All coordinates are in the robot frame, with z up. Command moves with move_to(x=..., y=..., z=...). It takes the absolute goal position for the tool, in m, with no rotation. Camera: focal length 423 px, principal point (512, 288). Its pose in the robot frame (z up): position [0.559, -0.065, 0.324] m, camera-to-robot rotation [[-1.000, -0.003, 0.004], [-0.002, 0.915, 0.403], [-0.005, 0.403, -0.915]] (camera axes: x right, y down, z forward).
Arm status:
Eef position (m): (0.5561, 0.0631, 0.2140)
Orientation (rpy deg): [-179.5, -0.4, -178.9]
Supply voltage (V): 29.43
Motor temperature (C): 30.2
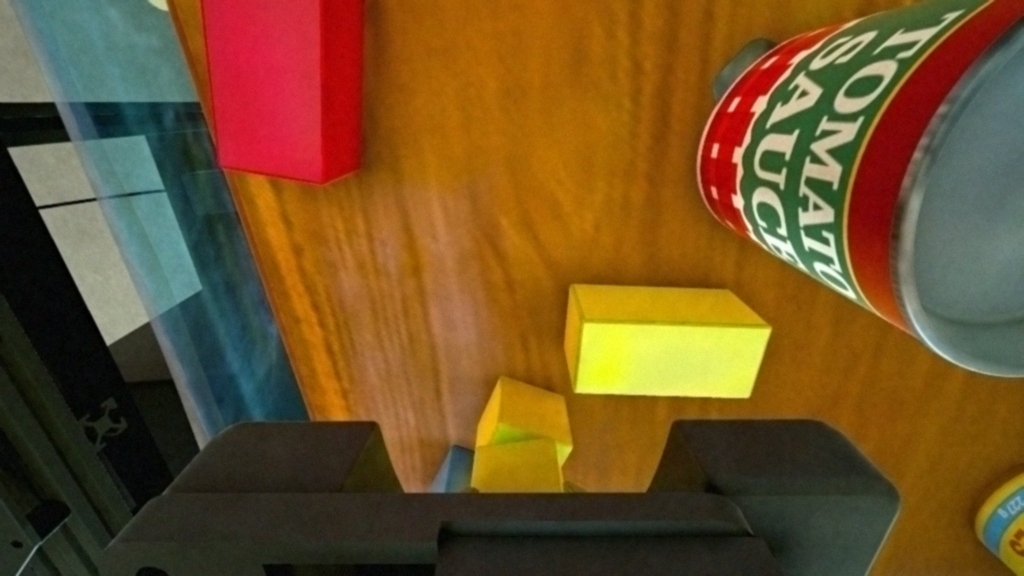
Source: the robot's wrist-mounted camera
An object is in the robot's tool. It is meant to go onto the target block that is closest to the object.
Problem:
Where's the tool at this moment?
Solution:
(0.5561, 0.0631, 0.2140)

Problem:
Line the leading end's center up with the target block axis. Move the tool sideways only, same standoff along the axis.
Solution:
move_to(x=0.5564, y=0.0605, z=0.2140)
